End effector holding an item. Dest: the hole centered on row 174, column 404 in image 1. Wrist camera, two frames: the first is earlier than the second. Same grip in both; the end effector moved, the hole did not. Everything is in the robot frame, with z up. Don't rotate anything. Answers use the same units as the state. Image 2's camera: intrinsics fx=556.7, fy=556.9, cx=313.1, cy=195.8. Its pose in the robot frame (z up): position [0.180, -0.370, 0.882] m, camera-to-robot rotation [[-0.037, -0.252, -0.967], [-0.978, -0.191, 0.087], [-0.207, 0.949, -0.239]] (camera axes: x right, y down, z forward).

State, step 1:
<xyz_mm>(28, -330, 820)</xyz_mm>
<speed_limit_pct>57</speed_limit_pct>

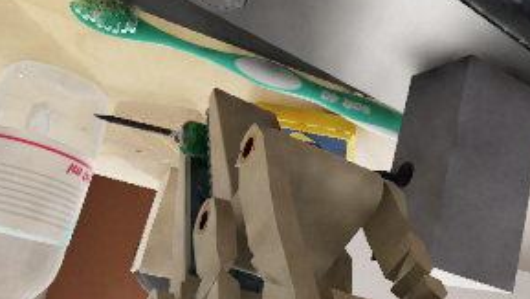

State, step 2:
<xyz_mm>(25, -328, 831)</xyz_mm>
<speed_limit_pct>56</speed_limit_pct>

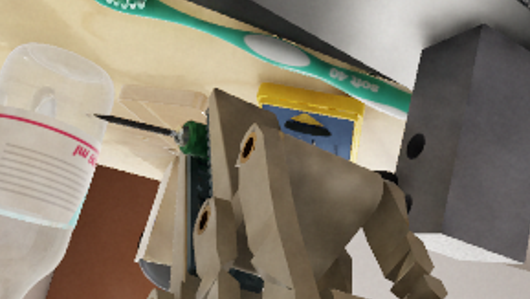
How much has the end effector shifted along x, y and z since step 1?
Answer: (-3, 2, 11)
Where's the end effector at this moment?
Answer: (25, -328, 831)
